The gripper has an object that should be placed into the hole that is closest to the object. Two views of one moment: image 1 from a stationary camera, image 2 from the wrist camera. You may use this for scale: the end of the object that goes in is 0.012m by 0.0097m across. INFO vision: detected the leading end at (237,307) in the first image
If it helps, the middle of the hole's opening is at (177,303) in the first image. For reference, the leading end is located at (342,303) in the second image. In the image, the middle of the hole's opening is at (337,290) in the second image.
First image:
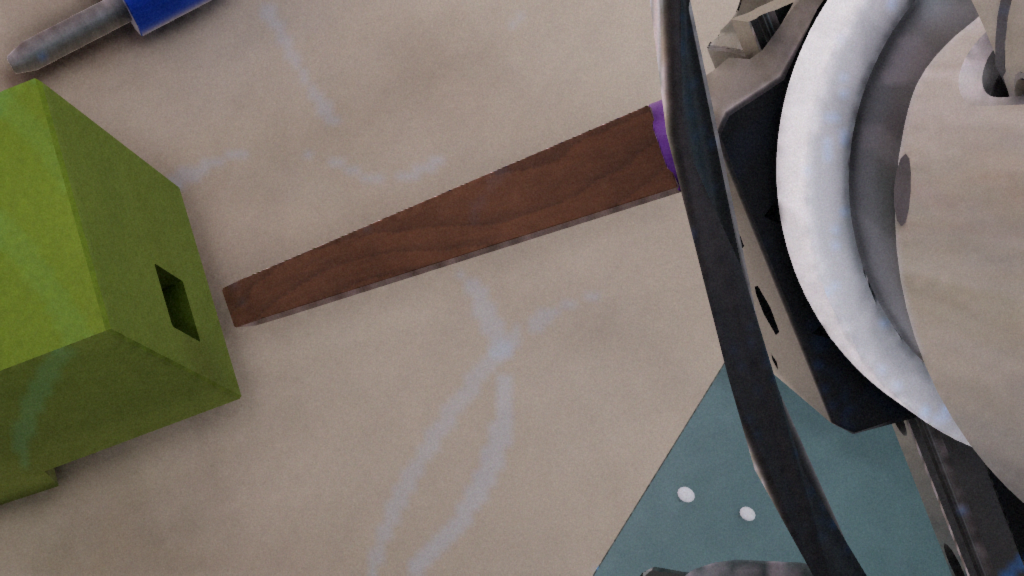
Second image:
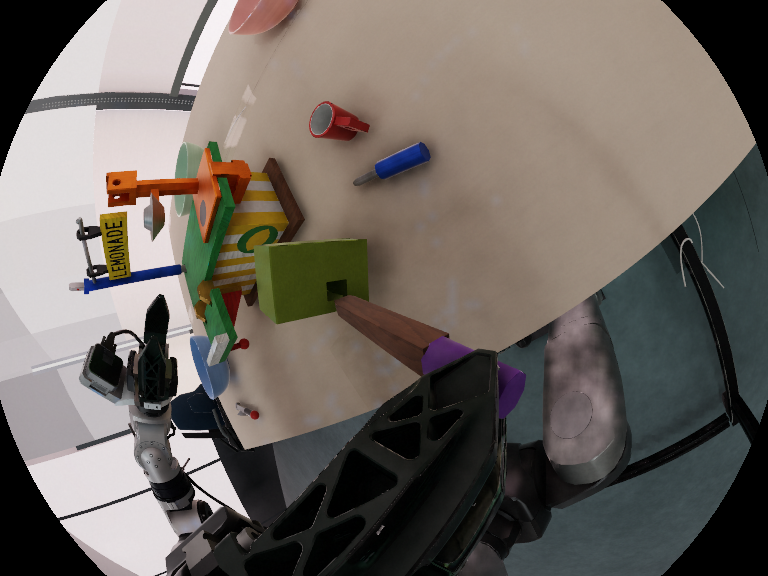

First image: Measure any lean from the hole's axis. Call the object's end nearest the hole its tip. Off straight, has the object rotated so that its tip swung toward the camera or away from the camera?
Away from the camera

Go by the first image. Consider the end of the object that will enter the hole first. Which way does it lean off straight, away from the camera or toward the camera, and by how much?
Away from the camera, 6°

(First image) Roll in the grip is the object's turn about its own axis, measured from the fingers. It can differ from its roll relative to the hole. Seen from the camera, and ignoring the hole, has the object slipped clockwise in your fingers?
Yes

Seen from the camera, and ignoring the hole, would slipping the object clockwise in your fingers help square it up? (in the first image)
No

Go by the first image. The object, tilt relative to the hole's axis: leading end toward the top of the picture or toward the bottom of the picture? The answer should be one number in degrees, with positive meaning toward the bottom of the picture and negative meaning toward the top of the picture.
0
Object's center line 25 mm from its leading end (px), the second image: (365,316)
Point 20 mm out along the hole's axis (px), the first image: (290,260)
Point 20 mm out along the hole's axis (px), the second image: (356,296)
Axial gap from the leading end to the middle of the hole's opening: 10.1 mm
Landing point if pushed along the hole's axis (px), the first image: (180,329)

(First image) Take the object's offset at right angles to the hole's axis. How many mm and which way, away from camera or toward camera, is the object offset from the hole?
4.3 mm toward the camera.

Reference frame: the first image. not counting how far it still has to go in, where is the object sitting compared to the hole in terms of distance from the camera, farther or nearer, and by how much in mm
nearer, 4.3 mm
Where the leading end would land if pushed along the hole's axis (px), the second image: (333,299)
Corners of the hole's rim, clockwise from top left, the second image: (326,282), (346,279), (347,297), (327,301)

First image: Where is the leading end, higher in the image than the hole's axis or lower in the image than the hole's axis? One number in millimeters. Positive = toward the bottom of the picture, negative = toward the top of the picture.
4.1

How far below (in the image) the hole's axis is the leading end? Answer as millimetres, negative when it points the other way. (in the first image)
4.1

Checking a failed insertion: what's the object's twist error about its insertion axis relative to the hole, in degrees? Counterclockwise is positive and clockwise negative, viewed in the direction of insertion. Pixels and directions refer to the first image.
12°

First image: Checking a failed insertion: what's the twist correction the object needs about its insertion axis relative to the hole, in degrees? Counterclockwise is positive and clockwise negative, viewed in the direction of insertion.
-12°
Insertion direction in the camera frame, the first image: [-0.93, 0.35, 0.10]
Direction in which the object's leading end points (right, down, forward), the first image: [-0.92, 0.33, 0.20]

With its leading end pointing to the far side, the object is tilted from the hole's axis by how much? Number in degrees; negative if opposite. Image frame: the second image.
4

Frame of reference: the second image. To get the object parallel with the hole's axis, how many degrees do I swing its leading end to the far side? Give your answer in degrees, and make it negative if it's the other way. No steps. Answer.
-4
